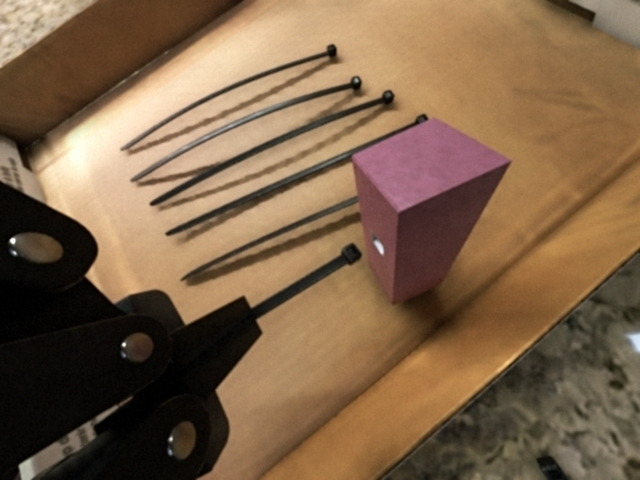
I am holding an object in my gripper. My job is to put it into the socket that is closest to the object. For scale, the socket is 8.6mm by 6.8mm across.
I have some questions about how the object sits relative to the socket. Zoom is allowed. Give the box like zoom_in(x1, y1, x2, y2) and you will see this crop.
zoom_in(270, 190, 400, 320)
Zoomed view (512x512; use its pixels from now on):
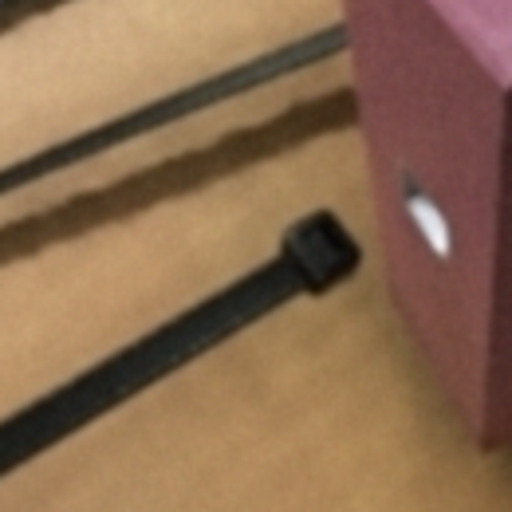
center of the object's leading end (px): (346, 236)
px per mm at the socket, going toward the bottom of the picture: 10.4
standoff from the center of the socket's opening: 6.8 mm
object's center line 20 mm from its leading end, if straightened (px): (176, 313)
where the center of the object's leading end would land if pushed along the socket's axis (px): (404, 210)
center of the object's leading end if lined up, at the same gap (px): (359, 240)
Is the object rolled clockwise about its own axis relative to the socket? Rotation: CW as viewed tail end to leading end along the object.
yes
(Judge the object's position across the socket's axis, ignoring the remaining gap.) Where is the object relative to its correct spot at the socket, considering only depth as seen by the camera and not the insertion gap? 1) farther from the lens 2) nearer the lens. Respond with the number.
1
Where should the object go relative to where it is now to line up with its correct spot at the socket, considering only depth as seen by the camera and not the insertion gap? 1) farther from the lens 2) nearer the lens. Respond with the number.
2
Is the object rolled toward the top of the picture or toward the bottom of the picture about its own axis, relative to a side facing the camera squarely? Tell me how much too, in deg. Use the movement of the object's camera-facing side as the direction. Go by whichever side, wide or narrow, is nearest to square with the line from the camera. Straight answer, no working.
16° up
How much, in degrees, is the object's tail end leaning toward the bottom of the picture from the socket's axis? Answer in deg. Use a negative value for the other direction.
6
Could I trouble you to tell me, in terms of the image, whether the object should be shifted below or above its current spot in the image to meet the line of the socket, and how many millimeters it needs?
Below, 0.8 mm
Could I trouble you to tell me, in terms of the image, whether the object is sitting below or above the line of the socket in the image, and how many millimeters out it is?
Above, 0.8 mm
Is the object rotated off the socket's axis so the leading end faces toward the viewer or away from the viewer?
away
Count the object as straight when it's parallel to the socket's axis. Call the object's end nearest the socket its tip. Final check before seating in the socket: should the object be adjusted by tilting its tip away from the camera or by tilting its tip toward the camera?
It should be adjusted by tilting its tip 8° toward the camera.
